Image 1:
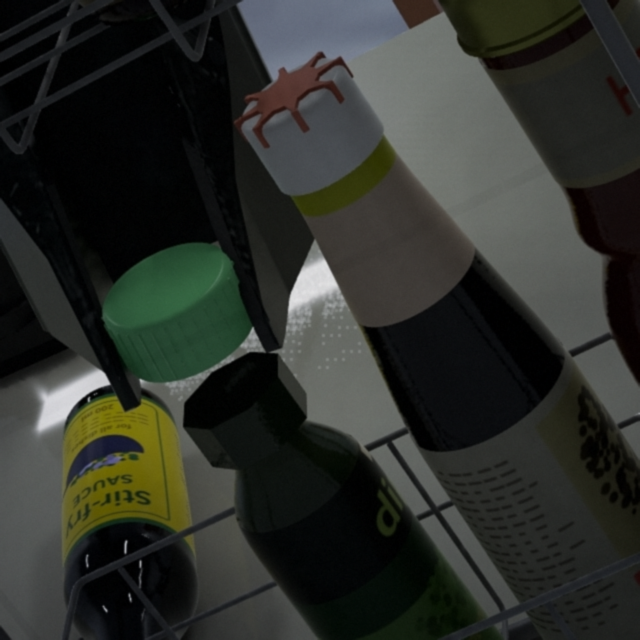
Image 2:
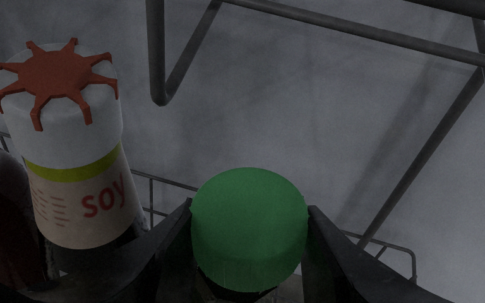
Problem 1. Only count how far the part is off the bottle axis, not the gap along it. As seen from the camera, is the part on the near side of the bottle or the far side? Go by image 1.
far

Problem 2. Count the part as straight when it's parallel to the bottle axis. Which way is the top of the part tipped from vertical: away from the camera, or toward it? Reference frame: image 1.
toward

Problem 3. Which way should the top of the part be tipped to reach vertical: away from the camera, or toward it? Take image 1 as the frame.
away

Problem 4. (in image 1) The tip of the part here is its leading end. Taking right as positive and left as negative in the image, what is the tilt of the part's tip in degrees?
-6°

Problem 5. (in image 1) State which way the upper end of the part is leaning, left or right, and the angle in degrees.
Right, 6 degrees

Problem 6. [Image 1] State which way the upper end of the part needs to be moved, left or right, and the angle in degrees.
Left, 6 degrees
